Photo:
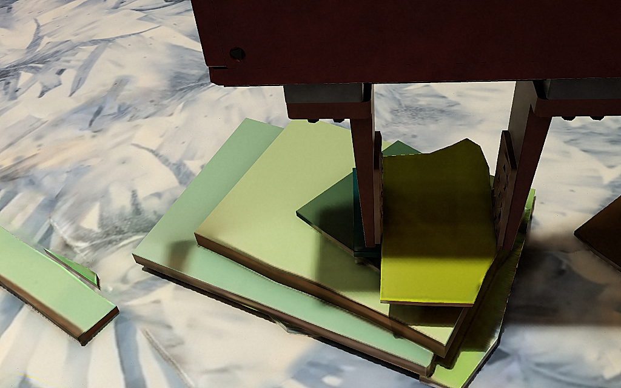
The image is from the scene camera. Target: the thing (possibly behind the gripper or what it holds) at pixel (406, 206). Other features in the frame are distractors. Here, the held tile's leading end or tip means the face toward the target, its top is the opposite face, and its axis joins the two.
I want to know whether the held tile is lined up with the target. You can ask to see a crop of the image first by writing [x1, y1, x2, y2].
[260, 48, 600, 388]
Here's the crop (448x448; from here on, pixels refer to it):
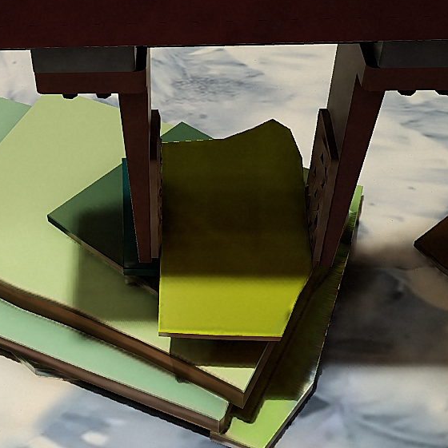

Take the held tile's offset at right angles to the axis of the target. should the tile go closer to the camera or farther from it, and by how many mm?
farther from the camera, 22.8 mm

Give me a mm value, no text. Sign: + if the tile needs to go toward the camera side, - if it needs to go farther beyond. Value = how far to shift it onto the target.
-22.8

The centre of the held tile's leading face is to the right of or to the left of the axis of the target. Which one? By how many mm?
12.3 mm right

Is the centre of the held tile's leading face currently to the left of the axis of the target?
no

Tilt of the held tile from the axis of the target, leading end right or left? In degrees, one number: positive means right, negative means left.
-2

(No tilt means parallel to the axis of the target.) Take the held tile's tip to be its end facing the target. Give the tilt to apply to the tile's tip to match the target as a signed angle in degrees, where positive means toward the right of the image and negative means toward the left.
+2°

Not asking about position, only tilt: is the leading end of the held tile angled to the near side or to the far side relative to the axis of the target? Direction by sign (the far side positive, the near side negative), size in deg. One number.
21
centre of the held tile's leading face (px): (232, 226)
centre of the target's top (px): (193, 209)
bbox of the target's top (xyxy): [113, 154, 280, 272]
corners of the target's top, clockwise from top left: (121, 156), (265, 154), (280, 272), (113, 271)
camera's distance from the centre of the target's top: 26.6 cm
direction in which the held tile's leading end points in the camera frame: [0.12, 0.43, 0.89]
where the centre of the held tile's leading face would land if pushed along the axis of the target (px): (230, 261)
